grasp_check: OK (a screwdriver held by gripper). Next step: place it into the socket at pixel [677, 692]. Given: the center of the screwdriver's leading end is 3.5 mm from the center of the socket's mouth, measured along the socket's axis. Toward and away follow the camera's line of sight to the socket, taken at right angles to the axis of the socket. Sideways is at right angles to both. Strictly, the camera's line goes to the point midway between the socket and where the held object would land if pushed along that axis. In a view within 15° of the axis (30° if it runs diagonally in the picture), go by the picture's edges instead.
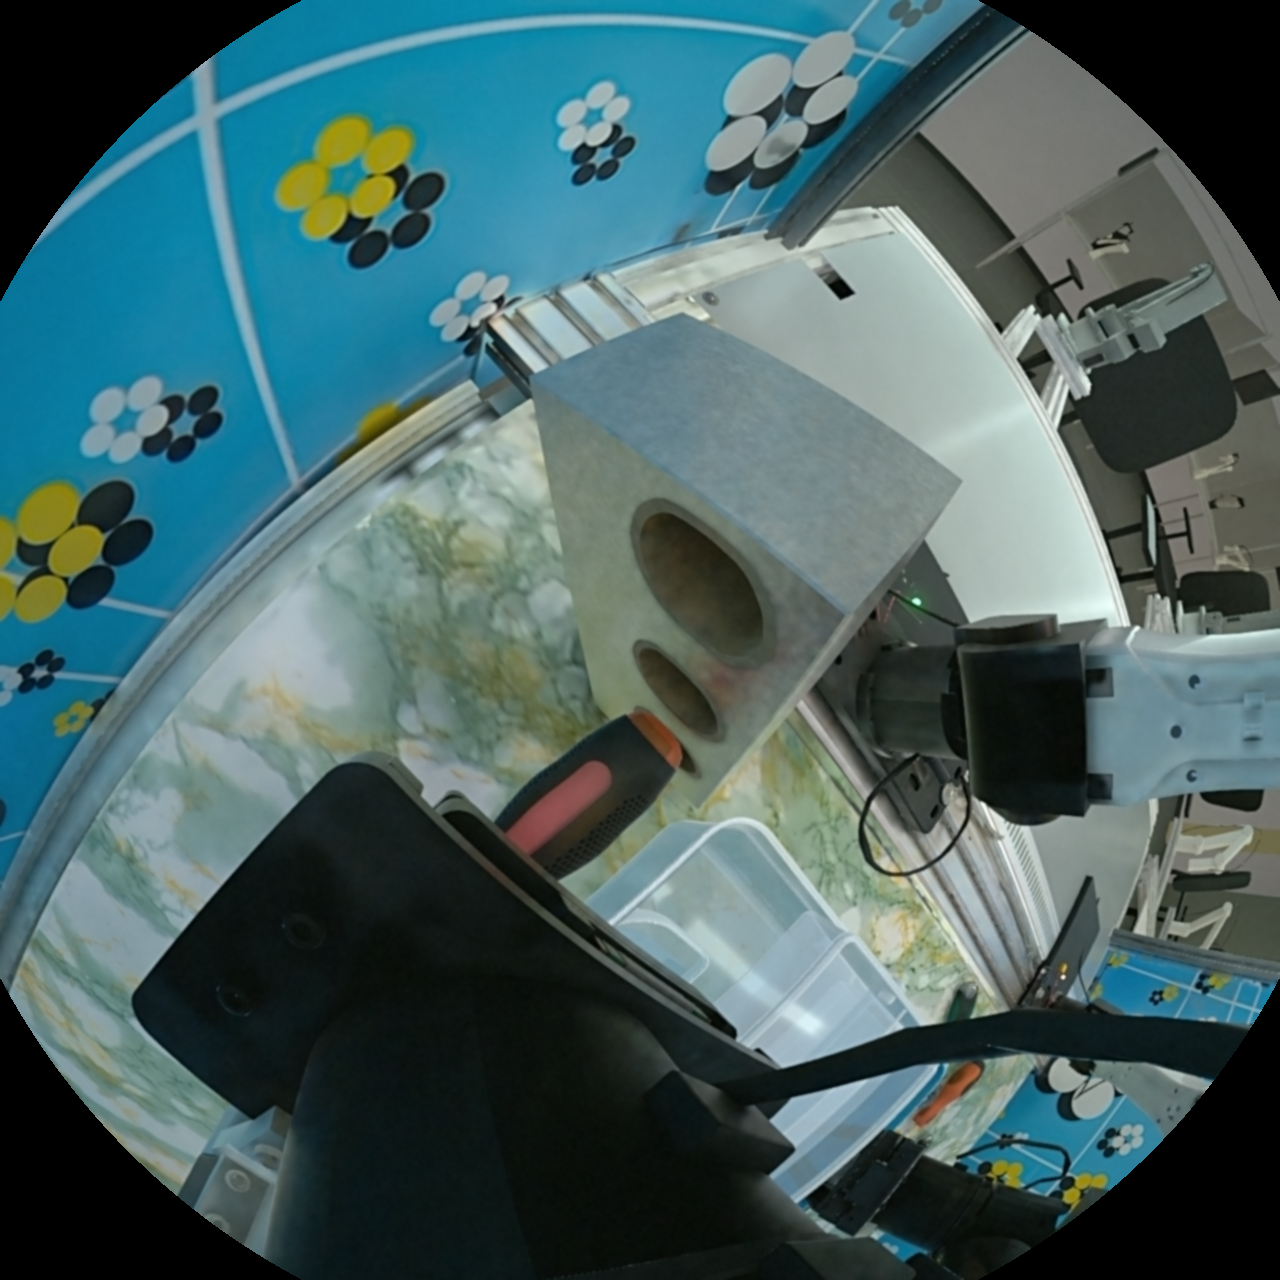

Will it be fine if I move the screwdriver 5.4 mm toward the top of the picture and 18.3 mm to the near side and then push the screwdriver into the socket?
Not yet. Swing the screwdriver's rear end 12 degrees to the near side, pivoting on its leading end. Then make that move, and push it straight in.

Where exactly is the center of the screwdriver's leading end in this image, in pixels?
(667, 727)

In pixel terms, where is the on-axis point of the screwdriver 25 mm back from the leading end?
(603, 783)

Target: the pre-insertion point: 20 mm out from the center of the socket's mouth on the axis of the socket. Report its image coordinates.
(619, 743)

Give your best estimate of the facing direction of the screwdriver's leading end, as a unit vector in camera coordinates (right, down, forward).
[0.75, -0.66, 0.11]

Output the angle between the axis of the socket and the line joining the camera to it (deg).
72 degrees

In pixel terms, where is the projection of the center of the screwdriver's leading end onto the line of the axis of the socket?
(667, 701)

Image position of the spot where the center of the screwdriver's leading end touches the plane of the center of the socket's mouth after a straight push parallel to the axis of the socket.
(676, 719)

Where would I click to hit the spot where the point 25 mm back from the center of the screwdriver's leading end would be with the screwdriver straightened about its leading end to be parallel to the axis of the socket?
(603, 784)
